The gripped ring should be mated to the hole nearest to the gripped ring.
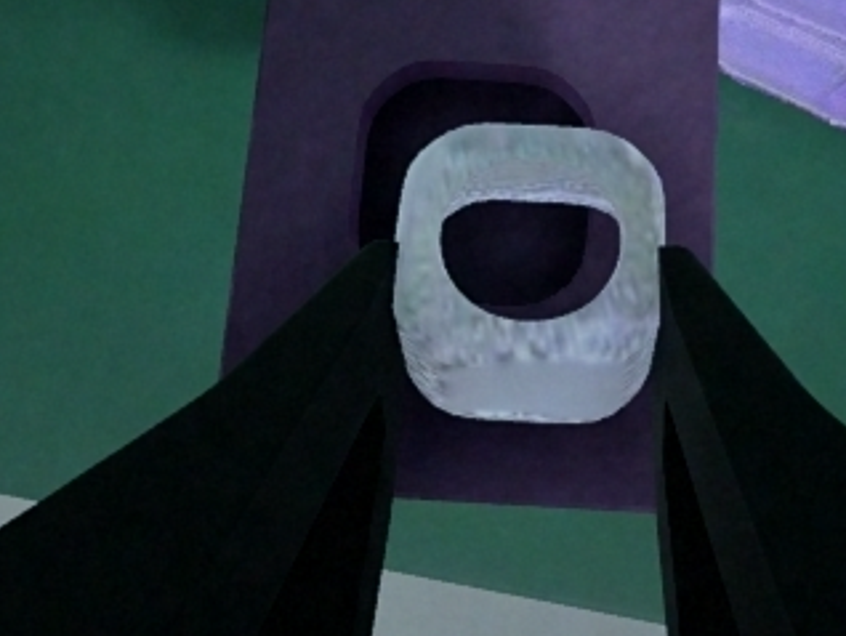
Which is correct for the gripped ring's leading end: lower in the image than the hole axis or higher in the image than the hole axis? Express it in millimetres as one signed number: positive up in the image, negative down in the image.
-14.7
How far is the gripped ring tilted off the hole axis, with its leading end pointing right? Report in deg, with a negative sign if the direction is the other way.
1
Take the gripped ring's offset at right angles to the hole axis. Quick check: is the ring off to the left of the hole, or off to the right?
It's off to the right.
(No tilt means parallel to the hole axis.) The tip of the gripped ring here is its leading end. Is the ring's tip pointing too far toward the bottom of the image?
Yes
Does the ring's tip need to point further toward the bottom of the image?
No
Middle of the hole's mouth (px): [474, 179]
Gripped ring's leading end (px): [530, 299]
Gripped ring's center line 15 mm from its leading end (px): [530, 234]
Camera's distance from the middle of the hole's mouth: 13.8 cm
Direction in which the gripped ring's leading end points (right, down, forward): [-0.02, 0.59, 0.81]
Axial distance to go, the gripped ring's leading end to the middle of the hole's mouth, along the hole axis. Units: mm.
Hard to tell from nearly end-on: about 6 to 21 mm. A look from the side would settle it.
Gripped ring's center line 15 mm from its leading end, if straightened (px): [534, 291]
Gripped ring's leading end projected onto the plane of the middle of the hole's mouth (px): [527, 304]
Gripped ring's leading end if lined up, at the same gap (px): [472, 164]
